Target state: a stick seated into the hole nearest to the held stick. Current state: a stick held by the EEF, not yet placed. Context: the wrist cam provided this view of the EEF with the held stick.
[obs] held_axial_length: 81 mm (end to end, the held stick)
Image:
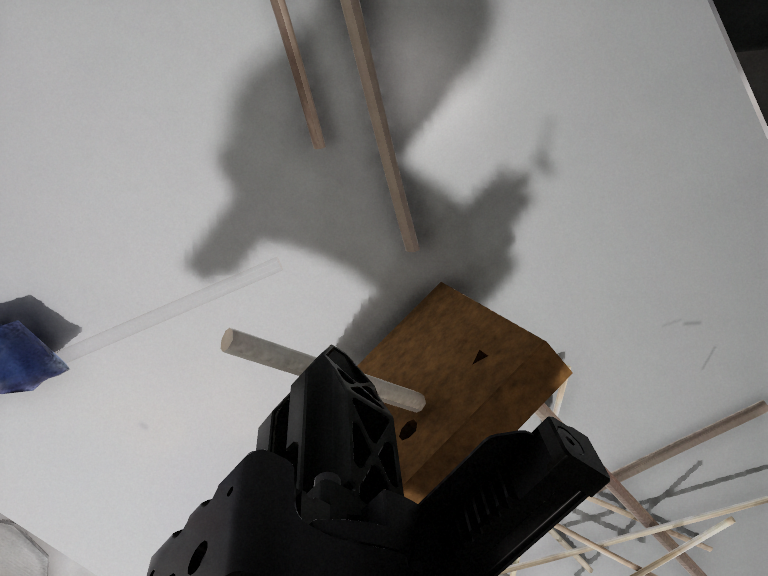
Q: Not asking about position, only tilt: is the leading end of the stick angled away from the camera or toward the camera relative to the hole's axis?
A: Away

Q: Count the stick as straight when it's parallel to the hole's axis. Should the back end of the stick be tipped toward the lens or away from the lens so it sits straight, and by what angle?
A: Away from the lens, 18°

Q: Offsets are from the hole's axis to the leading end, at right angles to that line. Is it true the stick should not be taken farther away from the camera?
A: Yes

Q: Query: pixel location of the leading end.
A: [418, 402]

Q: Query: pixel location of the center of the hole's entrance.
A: [408, 429]

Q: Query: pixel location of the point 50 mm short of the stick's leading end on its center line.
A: [312, 368]

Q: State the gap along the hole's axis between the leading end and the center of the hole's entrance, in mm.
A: 1.9 mm

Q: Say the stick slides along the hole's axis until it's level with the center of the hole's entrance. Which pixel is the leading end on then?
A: [421, 405]

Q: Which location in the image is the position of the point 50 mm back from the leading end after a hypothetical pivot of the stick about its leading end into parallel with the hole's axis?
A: [325, 311]
